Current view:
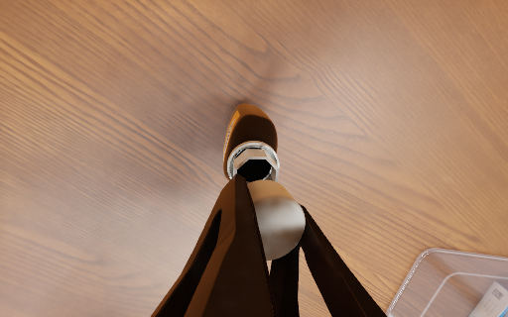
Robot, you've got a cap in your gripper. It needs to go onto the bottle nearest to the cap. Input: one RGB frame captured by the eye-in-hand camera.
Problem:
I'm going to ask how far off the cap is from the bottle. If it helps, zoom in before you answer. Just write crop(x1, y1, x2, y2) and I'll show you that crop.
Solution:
crop(190, 130, 320, 260)
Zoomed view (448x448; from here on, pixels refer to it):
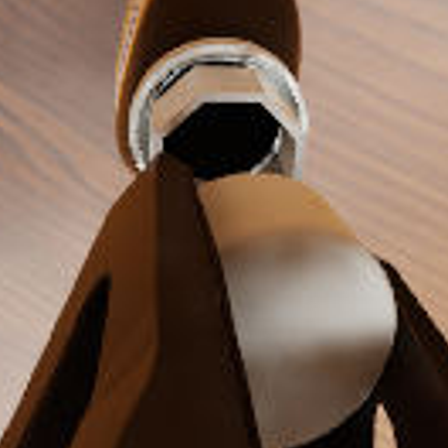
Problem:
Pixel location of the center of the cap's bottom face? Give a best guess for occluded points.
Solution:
[243, 279]
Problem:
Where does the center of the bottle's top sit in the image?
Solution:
[228, 164]
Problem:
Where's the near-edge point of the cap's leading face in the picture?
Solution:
[217, 177]
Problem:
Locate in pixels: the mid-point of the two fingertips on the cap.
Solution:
[259, 247]
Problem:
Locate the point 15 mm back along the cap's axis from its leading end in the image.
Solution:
[279, 344]
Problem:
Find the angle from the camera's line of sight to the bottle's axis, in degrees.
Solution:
26°
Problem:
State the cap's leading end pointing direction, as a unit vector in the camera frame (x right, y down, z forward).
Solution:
[-0.24, -0.26, 0.93]
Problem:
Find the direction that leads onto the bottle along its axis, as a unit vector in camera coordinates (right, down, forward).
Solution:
[-0.10, -0.34, 0.93]
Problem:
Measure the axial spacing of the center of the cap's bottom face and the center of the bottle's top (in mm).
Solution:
19 mm
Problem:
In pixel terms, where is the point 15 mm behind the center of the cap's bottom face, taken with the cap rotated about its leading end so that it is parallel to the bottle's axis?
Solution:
[261, 354]
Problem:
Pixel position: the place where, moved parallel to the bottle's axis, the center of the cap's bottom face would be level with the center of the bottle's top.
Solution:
[227, 211]
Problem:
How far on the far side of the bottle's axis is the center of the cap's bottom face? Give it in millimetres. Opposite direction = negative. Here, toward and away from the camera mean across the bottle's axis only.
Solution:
7
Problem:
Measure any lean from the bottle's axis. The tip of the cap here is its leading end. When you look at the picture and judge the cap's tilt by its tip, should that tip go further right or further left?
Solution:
The tip should go further right.
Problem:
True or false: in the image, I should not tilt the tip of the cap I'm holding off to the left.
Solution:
True
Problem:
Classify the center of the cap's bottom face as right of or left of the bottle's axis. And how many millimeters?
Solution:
Left, 2 mm
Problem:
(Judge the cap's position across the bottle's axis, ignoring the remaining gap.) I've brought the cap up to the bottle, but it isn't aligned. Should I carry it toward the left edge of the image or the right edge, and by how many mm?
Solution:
The right edge, 2 mm
